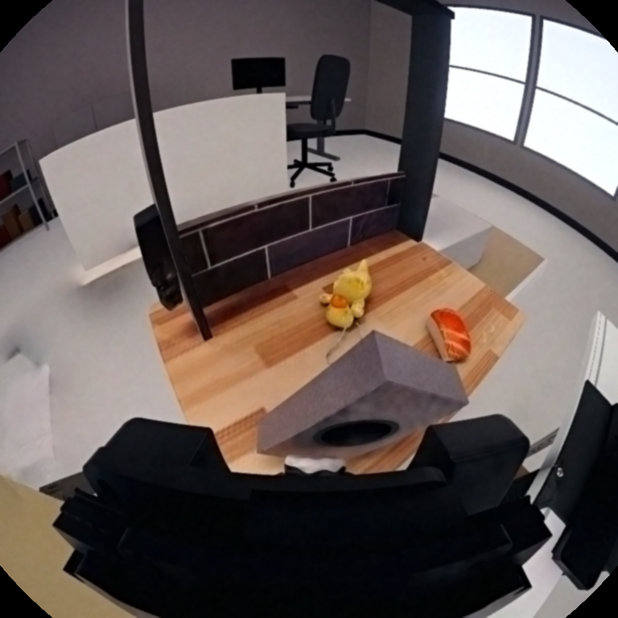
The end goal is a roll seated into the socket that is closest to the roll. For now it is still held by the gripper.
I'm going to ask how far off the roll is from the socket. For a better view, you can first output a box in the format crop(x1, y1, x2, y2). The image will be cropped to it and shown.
crop(200, 310, 450, 560)
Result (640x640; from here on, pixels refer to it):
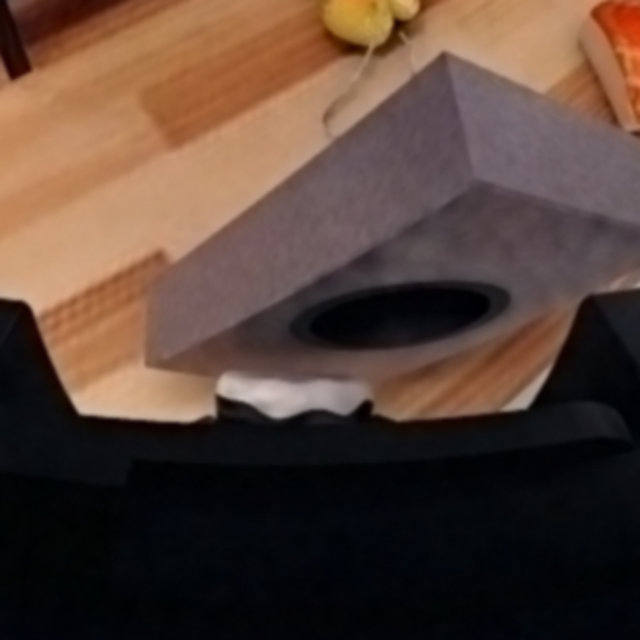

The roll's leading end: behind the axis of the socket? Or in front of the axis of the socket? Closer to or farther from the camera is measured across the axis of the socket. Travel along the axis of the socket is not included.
behind

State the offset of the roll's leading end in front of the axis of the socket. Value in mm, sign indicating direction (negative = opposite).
-11

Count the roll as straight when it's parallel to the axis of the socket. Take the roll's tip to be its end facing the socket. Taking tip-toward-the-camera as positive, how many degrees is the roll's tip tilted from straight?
15.4 degrees

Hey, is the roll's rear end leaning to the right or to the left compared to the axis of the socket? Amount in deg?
left, 6.5°

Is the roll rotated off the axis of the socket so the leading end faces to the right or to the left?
right
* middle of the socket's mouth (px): [400, 320]
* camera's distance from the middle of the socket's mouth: 15.2 cm
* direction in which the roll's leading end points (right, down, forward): [0.04, -0.88, 0.47]
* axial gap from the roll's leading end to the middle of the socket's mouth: 7 mm
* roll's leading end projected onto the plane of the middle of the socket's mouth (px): [292, 345]
